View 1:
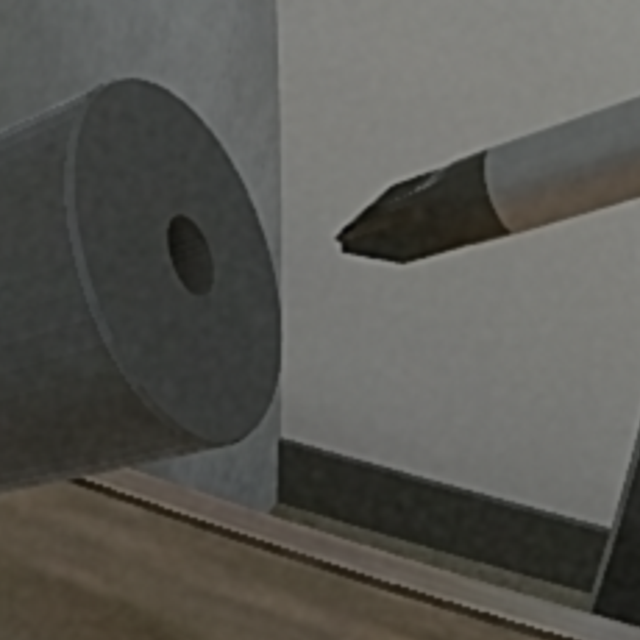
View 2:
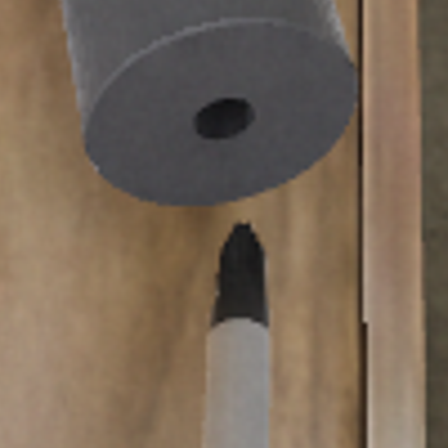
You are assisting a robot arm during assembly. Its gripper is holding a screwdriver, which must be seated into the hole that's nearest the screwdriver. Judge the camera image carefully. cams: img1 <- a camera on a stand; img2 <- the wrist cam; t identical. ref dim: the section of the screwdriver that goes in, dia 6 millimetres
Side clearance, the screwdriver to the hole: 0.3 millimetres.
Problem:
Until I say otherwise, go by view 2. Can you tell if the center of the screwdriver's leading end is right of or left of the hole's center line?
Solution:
Left
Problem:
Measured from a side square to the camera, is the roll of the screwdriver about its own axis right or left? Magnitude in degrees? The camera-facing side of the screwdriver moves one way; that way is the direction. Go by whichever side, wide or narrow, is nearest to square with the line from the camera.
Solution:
Unclear from this view: probably between 13 deg left and 17 deg right. I'd look again from closer, or from another side.
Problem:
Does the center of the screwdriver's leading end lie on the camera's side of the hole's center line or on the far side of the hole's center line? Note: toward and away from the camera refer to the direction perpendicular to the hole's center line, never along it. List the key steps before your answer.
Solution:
View 2: leading end at [242, 225], hole at [224, 119]
View 1: leading end at [342, 241], hole at [191, 255]
Let g be the gap along the axis, d the offset away from view 2's camera, and s the offset to the right in view 2
s ≈ -0.7 mm
In view 2 it looks 10.9 mm out along the axis: 0.78 g + 0.62 d = 10.9
In view 1 it looks 2.5 mm across the axis (down is positive): 0.85 d - 0.52 s = 2.5
Solving: g = 12.0 mm, d = 2.5 mm
Answer: Far side
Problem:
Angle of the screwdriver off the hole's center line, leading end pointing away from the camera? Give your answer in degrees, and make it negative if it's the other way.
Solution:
7
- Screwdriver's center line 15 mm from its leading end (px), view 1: [520, 185]
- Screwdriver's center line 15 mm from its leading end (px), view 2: [238, 347]
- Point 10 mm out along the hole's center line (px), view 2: [241, 194]
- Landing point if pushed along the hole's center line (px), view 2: [221, 135]
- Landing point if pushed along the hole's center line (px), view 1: [205, 285]
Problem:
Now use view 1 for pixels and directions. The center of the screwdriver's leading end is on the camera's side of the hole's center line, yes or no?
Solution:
No
